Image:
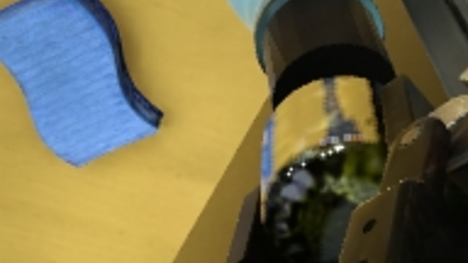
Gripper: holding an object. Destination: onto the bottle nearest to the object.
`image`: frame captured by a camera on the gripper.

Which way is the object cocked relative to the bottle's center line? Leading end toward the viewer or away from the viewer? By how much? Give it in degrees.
7.4 deg away
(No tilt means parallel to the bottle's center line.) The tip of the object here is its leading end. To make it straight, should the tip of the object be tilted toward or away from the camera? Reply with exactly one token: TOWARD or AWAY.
TOWARD
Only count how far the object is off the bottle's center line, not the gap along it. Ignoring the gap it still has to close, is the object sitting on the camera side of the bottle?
No
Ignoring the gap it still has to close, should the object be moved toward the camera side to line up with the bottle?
Yes
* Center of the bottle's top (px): (336, 99)
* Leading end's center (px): (341, 145)
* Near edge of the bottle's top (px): (321, 45)
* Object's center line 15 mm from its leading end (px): (346, 180)
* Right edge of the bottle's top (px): (399, 81)
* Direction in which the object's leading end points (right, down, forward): [-0.07, -0.54, 0.84]
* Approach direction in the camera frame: [-0.17, -0.62, 0.76]
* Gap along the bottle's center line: 14.1 mm
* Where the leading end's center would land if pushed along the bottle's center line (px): (332, 112)
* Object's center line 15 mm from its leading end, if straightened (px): (352, 185)
